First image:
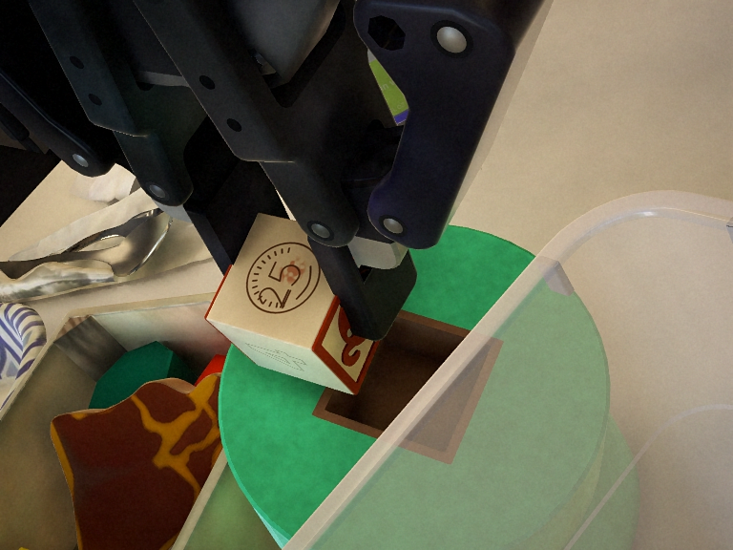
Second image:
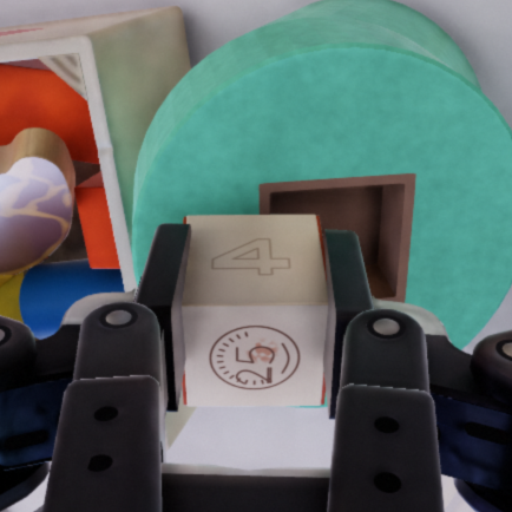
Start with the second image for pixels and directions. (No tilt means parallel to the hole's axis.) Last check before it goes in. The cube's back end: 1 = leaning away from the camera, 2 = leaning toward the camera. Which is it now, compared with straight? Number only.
1

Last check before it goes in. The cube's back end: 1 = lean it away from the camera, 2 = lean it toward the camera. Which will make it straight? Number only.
2

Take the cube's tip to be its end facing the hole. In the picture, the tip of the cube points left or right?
right

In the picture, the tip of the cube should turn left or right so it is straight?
left

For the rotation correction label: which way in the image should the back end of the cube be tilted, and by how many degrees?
Right, 9°

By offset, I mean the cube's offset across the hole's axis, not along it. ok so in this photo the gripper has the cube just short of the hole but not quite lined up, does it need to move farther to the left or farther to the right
farther to the right

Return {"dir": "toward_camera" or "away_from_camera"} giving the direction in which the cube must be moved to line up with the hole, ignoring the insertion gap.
{"dir": "away_from_camera"}
